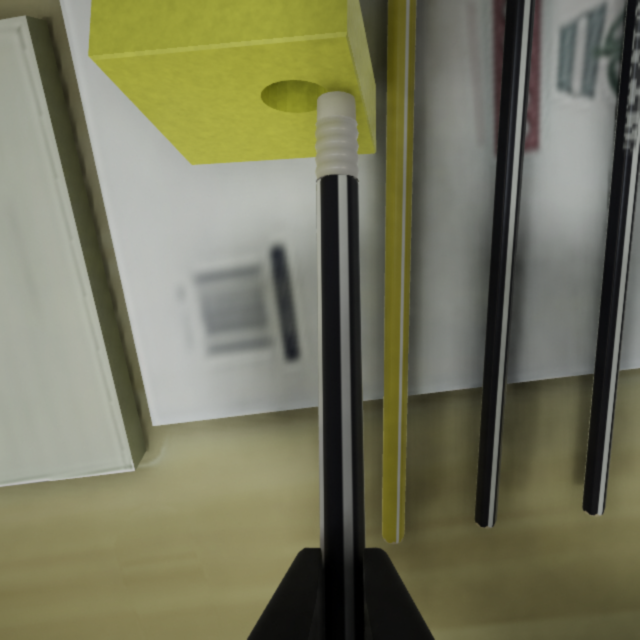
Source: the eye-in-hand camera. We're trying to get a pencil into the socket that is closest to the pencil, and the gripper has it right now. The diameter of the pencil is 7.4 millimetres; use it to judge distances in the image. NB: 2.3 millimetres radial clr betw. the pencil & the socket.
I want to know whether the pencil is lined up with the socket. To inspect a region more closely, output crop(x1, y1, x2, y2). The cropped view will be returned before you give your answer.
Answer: crop(190, 10, 480, 300)
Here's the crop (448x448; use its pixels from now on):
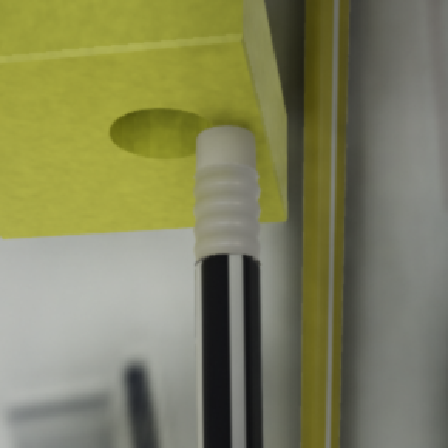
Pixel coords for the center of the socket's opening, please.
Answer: (162, 134)
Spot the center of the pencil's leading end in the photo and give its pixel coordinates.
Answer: (225, 134)
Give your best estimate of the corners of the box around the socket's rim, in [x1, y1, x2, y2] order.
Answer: [109, 108, 216, 158]
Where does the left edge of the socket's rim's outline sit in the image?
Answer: (108, 134)
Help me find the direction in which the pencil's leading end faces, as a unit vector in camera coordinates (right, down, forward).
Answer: [-0.01, -0.99, 0.15]
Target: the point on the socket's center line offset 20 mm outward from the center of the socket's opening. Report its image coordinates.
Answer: (160, 306)
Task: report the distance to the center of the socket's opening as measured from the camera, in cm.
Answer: 12.7 cm
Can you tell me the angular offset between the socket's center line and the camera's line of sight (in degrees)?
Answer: 63 deg
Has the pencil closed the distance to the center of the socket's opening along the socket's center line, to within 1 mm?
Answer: Yes
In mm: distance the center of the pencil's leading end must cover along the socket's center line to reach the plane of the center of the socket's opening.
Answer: 0 mm
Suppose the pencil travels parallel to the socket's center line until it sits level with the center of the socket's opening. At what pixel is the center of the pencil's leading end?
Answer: (225, 131)
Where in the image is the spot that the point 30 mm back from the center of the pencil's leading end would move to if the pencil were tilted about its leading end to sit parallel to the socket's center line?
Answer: (225, 396)
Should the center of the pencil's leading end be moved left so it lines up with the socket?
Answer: Yes
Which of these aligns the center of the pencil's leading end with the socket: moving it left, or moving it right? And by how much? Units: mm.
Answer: Left, 7 mm
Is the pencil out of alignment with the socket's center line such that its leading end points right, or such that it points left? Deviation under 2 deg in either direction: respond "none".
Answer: none
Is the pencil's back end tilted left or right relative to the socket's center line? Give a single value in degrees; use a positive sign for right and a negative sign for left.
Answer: 1
